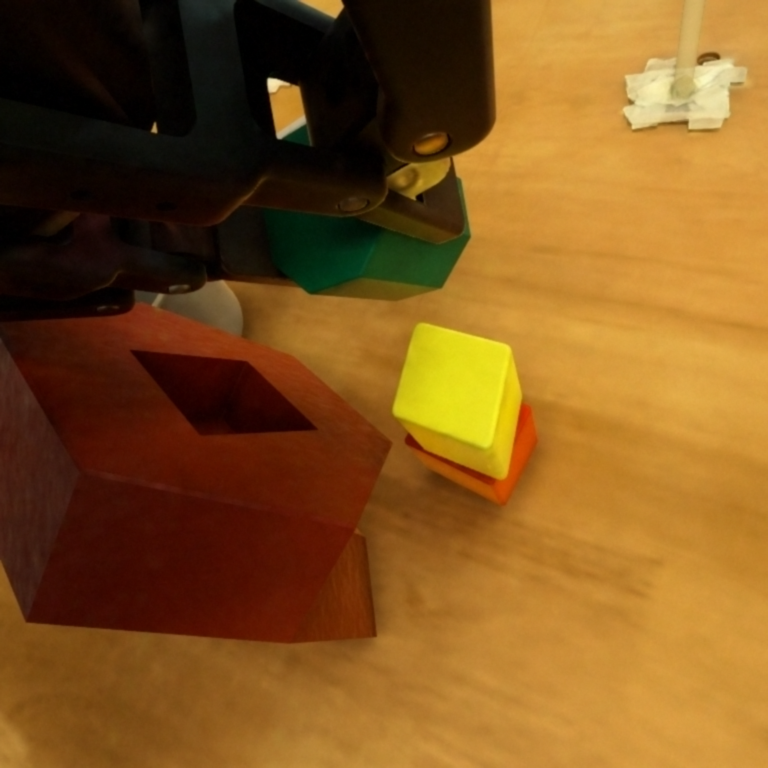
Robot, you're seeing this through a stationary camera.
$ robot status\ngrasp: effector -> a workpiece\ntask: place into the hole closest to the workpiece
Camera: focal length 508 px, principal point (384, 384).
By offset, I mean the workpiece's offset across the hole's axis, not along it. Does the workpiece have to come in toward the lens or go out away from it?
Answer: in
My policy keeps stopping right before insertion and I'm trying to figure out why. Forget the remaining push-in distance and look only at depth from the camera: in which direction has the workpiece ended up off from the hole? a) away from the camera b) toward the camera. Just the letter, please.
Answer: a
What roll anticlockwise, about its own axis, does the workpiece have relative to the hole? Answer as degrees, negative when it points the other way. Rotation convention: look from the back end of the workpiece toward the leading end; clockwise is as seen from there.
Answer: +5
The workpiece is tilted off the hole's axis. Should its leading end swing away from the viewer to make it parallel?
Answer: No
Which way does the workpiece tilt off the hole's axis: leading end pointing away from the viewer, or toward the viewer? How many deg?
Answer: Away, 7°
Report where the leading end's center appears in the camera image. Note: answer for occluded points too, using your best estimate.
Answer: (338, 283)
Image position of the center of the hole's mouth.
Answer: (228, 391)
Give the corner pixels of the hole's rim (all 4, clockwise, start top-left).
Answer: (128, 349), (247, 360), (319, 430), (200, 435)
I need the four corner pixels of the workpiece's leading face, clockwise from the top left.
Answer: (264, 258), (358, 272), (400, 304), (311, 298)
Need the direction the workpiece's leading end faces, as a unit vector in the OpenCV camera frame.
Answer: [-0.45, 0.80, 0.40]
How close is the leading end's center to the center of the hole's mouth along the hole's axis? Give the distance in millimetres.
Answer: 39.4 mm
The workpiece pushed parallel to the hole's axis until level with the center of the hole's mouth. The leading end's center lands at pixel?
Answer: (279, 405)
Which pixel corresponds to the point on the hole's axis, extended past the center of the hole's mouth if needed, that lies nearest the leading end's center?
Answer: (285, 260)
